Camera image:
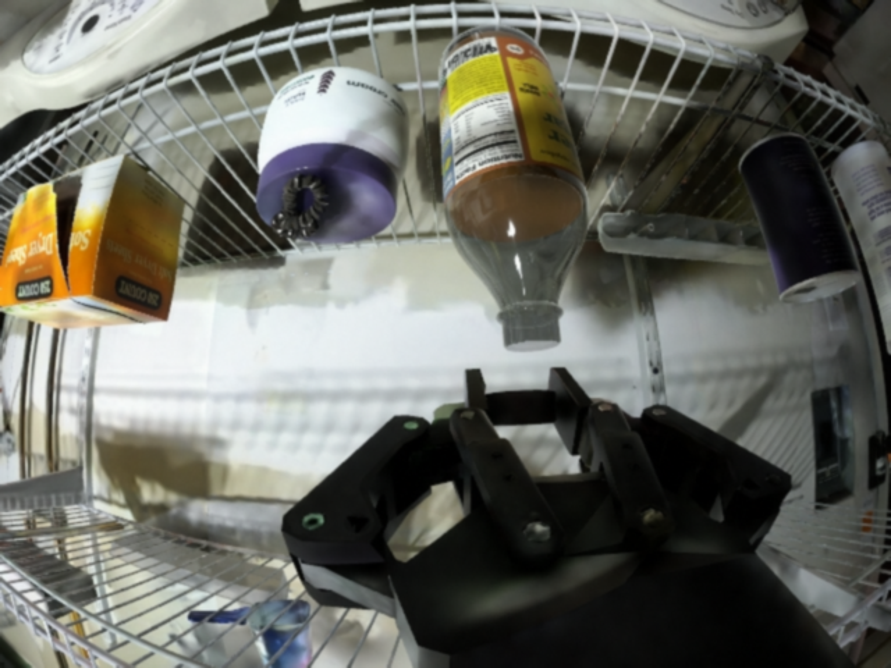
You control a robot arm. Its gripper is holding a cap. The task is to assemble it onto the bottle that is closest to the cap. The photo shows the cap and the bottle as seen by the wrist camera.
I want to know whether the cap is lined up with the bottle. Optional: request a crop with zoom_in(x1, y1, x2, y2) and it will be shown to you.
zoom_in(440, 310, 580, 450)
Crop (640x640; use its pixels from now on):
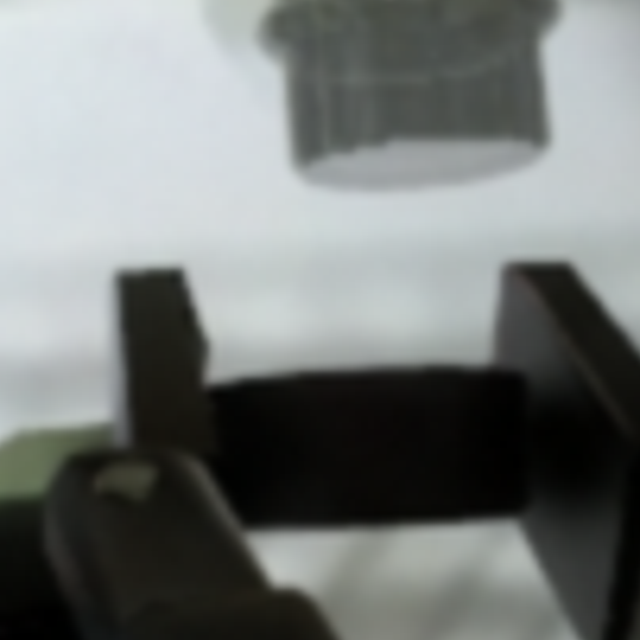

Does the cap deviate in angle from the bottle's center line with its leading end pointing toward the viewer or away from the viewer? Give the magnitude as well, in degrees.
Away, 1°
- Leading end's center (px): (361, 384)
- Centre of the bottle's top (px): (420, 168)
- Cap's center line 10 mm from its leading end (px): (365, 495)
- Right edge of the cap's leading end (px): (527, 375)
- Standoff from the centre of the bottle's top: 19.8 mm
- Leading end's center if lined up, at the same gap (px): (434, 381)
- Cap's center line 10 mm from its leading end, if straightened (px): (367, 495)
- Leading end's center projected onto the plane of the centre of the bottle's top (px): (349, 169)
